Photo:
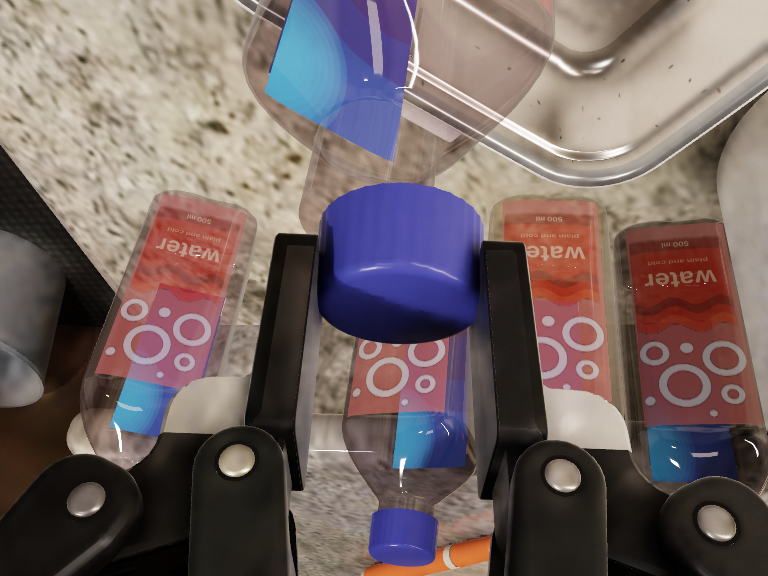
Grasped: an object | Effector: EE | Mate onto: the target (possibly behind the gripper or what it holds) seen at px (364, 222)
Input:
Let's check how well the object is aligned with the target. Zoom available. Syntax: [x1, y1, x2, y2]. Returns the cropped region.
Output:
[230, 100, 570, 440]
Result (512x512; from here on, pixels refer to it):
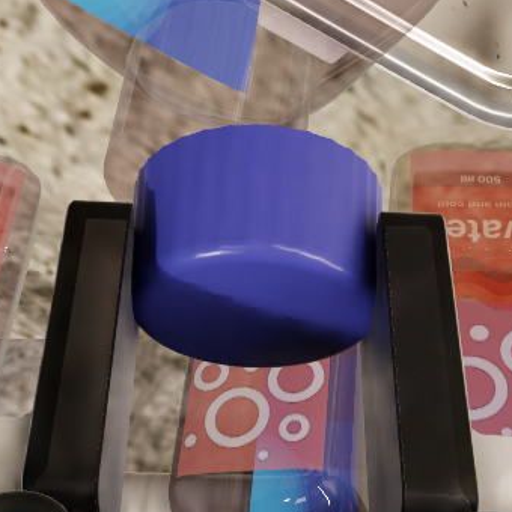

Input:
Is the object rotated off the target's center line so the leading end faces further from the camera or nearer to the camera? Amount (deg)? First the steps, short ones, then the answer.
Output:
If it were straight, the object would be seen about 50° from end-on
It's seen about 56° from end-on
Its back end leans 56 - 50 = 6° further from the camera, so its leading end points nearer to the camera
Answer: Nearer, 6°

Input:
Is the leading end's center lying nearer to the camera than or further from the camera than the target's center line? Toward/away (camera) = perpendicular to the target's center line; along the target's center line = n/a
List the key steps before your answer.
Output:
Leading end at (257, 199), target at (203, 185)
Gap along the axis ≈ 3.1 mm
Pushed straight on, it lands at (260, 181)
Its miss has a component of 12.3 px nearer to the camera
Scale that way ≈ 5.1 px/mm
Offset = 12.3 / 5.1 = 2.4 mm
Answer: Nearer

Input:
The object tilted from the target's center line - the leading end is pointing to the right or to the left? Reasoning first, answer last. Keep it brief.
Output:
Leading end at (257, 199)
10 mm back along its center line: (255, 269)
If it were straight, that would be at (249, 263)
The difference has a component of 6.4 px to the right
At about 8.32 px/mm, that's 6.4 / 8.32 = 0.8 mm
Its back end leans asin(0.8 / 10) = 5° that way, so its leading end points to the left
Answer: Left
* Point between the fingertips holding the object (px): (255, 262)
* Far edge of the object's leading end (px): (245, 262)
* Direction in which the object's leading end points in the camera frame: [0.04, -0.87, 0.49]
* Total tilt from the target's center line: 7°
